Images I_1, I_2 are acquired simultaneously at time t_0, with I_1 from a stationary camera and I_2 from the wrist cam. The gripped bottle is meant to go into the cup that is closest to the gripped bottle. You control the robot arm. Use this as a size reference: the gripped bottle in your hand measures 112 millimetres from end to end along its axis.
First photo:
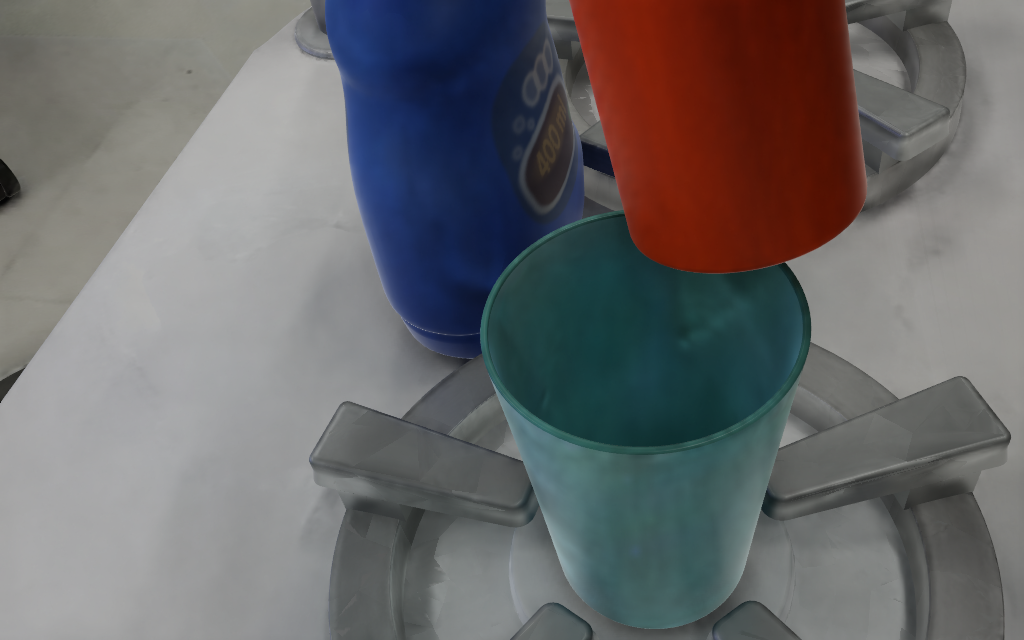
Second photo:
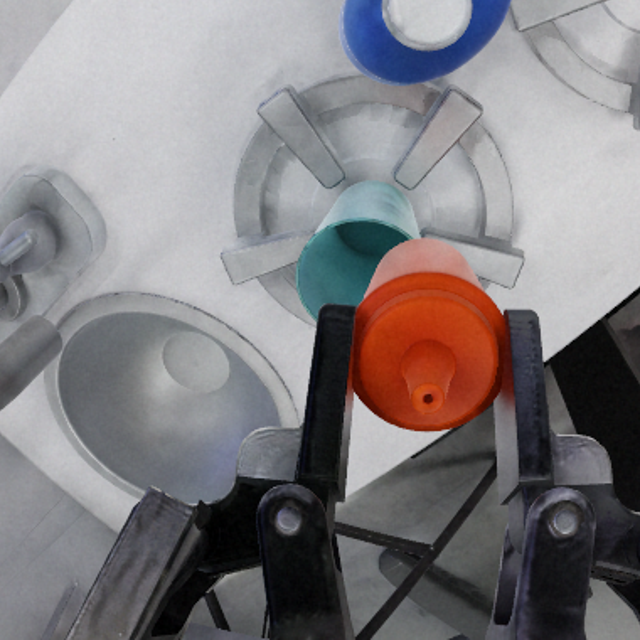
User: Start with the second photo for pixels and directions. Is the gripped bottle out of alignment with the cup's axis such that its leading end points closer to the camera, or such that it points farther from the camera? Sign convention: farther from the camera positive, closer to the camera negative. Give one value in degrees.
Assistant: 16.5

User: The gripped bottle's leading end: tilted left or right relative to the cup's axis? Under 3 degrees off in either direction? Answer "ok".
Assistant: ok

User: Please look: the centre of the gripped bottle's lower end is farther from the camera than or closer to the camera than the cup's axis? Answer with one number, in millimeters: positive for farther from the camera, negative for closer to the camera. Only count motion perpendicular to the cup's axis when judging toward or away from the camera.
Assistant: -2.7

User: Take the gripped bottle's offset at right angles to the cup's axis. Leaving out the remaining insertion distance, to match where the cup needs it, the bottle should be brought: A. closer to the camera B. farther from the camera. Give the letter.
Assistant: B

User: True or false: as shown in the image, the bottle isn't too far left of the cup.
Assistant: True

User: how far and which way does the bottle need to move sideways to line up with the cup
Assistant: 21.0 mm left
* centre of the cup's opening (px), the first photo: [641, 317]
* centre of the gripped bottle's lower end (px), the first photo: [745, 210]
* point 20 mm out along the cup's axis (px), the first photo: [636, 218]
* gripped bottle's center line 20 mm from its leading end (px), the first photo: [721, 88]
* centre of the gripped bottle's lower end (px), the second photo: [423, 288]
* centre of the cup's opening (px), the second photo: [363, 282]
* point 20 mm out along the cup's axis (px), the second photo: [359, 308]
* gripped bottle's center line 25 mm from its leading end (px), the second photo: [424, 301]
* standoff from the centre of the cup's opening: 7.6 mm
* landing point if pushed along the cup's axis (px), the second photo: [423, 279]
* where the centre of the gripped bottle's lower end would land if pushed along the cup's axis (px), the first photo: [743, 247]
